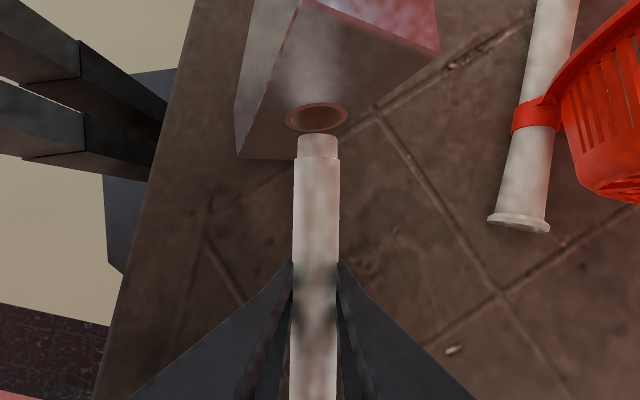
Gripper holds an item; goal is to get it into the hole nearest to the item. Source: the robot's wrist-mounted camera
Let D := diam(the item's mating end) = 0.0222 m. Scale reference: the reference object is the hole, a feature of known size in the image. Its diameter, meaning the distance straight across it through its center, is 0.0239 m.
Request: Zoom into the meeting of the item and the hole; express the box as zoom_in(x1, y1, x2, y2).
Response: zoom_in(230, 100, 450, 320)
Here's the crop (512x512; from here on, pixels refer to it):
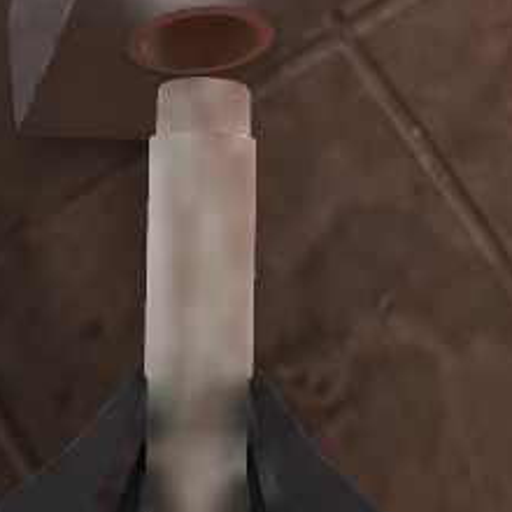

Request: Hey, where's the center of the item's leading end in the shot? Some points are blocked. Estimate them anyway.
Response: (204, 88)

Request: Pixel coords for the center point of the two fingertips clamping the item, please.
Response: (198, 389)

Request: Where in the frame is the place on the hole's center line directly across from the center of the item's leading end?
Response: (205, 83)

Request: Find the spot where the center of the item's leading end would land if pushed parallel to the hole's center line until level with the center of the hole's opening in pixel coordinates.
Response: (200, 51)

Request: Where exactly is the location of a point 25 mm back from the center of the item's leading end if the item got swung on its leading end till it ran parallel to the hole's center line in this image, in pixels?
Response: (216, 208)

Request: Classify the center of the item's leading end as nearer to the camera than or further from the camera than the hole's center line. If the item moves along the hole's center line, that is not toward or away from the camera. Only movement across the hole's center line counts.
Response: Further

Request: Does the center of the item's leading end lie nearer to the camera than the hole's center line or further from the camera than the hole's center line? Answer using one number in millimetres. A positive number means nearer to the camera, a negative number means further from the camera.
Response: -3

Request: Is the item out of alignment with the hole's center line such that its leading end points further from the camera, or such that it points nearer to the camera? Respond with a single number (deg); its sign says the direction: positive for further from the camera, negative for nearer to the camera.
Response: -6

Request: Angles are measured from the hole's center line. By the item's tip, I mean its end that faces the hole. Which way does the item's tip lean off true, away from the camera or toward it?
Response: Toward
